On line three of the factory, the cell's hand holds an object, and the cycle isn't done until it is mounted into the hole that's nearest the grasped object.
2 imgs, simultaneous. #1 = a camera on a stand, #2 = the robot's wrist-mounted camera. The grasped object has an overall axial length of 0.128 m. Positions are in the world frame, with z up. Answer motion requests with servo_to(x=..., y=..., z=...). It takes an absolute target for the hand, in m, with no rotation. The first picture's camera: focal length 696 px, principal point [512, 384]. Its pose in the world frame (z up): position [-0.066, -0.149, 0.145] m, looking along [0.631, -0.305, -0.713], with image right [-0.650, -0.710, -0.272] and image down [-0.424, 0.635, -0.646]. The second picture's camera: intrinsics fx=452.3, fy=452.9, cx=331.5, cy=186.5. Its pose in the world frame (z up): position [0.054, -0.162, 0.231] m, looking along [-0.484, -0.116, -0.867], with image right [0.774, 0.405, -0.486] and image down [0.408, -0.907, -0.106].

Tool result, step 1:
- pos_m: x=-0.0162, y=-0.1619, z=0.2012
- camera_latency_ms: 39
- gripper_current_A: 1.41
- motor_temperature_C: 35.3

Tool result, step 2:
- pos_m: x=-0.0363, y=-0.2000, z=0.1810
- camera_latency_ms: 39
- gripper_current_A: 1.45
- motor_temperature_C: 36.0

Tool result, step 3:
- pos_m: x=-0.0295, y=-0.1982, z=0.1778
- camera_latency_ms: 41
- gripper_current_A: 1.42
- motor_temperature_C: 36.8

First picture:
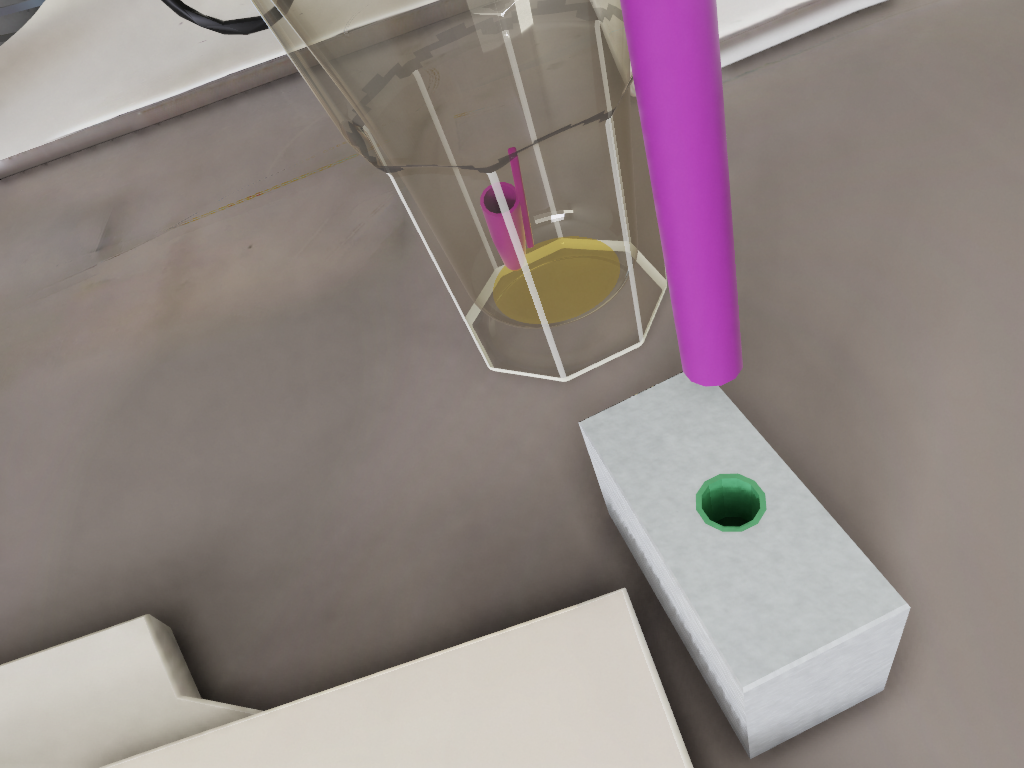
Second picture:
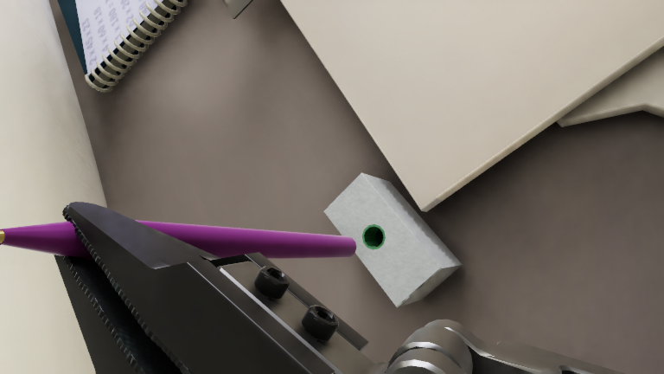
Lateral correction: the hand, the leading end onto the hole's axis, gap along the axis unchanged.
servo_to(x=-0.0330, y=-0.1952, z=0.1778)
